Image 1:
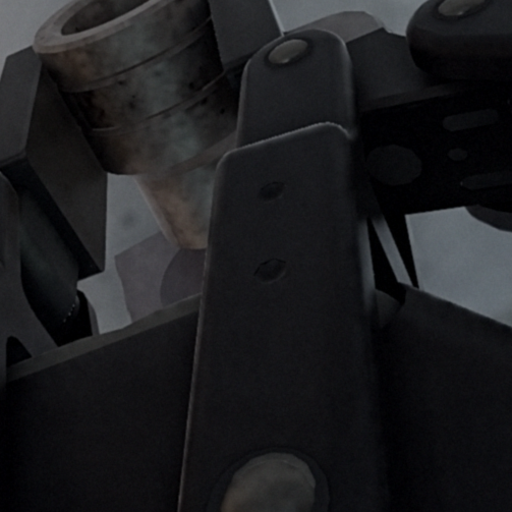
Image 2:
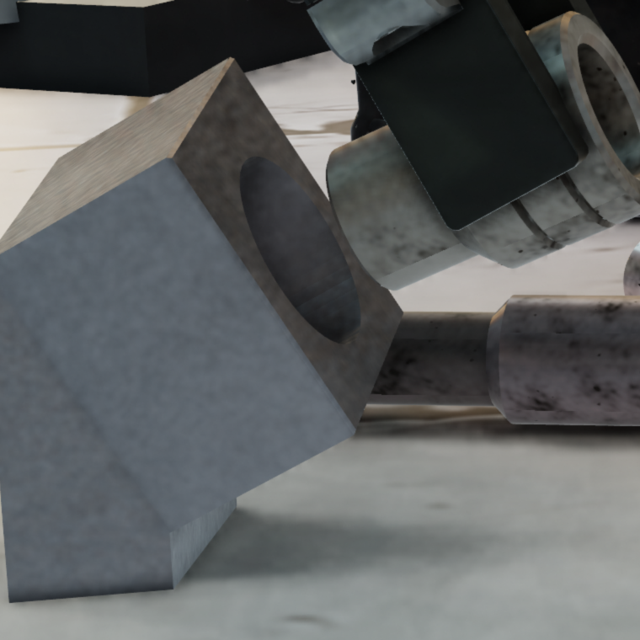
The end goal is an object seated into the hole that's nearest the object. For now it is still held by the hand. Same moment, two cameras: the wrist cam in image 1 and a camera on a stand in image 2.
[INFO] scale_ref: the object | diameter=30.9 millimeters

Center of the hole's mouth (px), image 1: (237, 264)
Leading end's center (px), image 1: (224, 209)
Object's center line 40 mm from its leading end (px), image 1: (124, 11)
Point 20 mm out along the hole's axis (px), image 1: (191, 182)
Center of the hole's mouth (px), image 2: (301, 249)
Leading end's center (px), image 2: (363, 220)
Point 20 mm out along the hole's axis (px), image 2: (411, 188)
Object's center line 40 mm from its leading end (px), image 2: (601, 114)
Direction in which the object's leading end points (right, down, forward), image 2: [-0.85, 0.37, 0.38]
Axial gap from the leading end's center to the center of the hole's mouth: 11.9 mm
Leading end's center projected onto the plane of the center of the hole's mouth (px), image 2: (298, 257)
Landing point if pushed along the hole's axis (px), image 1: (251, 256)
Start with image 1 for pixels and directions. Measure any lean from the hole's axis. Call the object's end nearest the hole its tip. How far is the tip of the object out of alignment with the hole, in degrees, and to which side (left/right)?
2 degrees, left
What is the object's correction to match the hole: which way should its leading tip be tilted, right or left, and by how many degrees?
Right, 2 degrees
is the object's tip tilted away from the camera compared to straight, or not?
no
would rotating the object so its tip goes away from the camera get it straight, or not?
yes
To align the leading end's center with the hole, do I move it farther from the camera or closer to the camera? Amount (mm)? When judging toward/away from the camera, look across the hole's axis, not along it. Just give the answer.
0.0 mm
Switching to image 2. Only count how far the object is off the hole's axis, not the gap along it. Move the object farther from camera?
Yes
